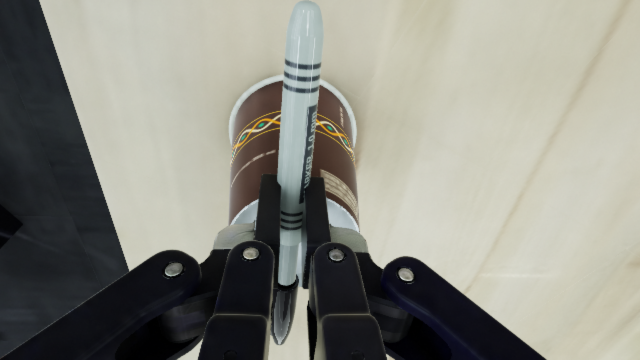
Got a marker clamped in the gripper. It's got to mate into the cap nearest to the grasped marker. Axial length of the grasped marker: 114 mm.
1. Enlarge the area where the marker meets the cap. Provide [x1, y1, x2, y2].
[230, 220, 330, 320]
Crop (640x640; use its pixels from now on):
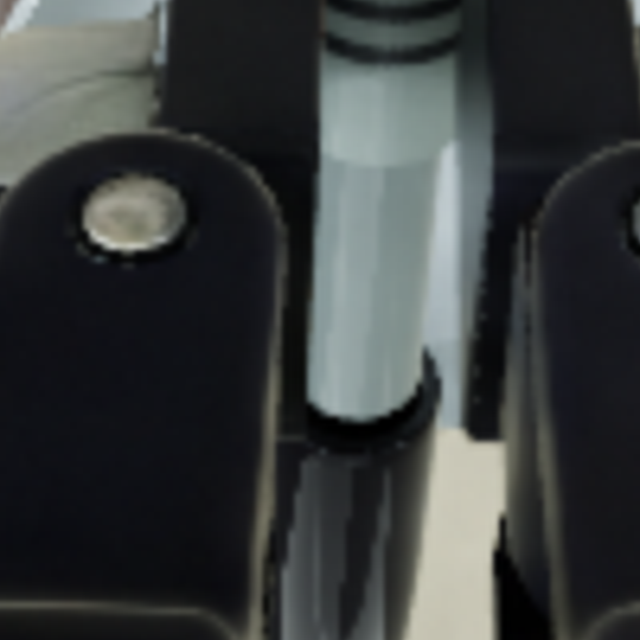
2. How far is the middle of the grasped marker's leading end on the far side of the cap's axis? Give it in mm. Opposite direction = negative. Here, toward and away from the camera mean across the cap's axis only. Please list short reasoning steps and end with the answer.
Leading end at (358, 367), cap at (355, 381)
Gap along the axis ≈ 3.8 mm
Pushed straight in, it lands at (354, 402)
Its miss has a component of 21.3 px closer to the camera
Scale that way ≈ 11.08 px/mm
Offset = 21.3 / 11.08 = 1.9 mm
Final answer: -1.9
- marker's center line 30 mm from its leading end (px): (382, 59)
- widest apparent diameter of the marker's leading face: 126 px
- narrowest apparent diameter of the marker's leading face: 100 px
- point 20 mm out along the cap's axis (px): (374, 188)
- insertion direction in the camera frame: [-0.12, 0.82, 0.56]
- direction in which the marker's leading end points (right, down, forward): [-0.11, 0.82, 0.56]
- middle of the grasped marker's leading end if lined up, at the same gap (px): (359, 346)
